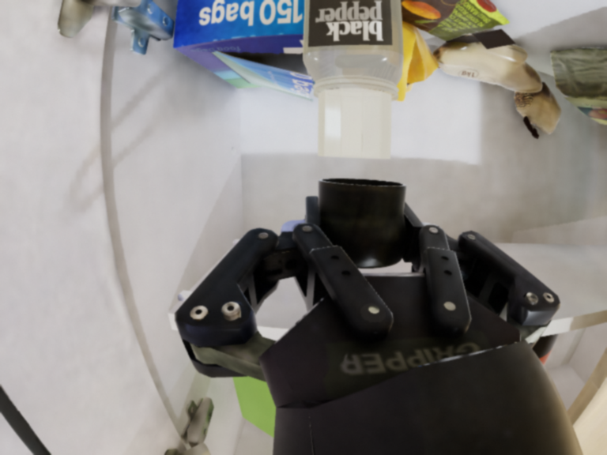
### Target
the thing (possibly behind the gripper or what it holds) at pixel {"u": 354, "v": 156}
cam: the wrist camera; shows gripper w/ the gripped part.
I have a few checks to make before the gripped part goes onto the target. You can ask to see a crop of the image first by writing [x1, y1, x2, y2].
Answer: [300, 90, 480, 270]
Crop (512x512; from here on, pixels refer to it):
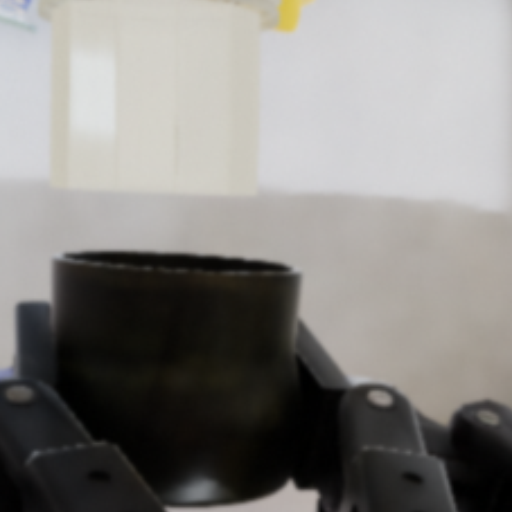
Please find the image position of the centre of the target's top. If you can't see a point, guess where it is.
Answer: (154, 189)
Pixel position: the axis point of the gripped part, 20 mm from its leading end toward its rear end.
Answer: (172, 365)
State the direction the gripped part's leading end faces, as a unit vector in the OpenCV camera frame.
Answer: [0.01, -0.97, -0.24]
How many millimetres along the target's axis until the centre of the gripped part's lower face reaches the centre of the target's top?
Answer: 12.4 mm
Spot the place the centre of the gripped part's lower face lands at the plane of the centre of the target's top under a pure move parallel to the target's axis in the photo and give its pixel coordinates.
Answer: (180, 193)
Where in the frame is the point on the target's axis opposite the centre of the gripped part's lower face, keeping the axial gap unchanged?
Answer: (152, 250)
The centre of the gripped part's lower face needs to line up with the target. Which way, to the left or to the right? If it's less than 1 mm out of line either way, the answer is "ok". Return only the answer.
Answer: left
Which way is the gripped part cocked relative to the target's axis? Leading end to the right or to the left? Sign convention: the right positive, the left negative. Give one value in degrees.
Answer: 0
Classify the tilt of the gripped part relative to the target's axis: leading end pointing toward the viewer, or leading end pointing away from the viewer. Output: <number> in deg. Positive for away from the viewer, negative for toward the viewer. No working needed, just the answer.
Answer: +2
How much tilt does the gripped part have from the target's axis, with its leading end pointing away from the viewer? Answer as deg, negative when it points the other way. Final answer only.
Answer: +2
